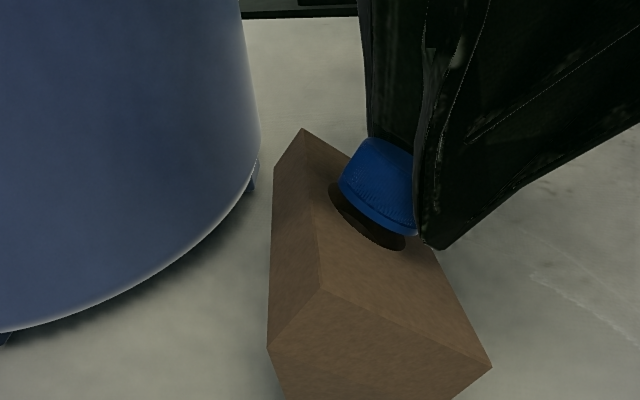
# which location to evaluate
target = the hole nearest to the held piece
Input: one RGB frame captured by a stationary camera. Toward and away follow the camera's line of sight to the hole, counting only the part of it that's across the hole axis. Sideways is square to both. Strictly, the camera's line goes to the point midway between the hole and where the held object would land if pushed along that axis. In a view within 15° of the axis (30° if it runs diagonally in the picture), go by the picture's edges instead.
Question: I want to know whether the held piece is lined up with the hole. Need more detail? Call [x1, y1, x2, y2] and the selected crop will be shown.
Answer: [260, 100, 440, 280]
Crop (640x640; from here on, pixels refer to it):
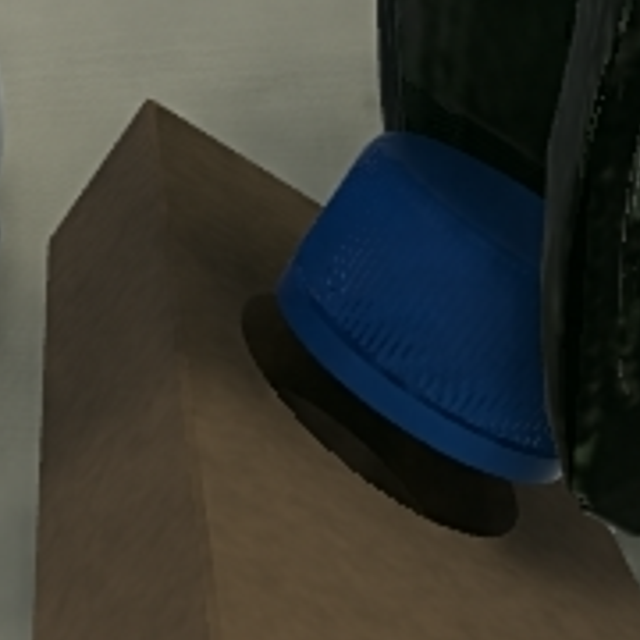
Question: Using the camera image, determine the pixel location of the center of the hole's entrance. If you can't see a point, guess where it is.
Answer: [381, 408]
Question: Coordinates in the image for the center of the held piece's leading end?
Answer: [421, 370]
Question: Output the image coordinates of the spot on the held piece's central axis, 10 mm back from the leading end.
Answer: [487, 277]
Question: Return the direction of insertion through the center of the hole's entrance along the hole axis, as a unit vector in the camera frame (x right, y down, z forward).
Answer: [-0.57, 0.73, 0.38]
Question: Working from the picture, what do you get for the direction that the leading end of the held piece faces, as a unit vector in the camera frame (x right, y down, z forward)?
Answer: [-0.49, 0.78, 0.38]
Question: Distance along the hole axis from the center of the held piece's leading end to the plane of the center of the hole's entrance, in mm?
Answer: 4.9 mm
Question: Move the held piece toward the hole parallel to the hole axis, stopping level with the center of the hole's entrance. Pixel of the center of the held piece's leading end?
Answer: [386, 411]
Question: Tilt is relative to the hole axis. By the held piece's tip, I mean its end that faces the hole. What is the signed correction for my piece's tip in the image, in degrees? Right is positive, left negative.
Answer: -5°
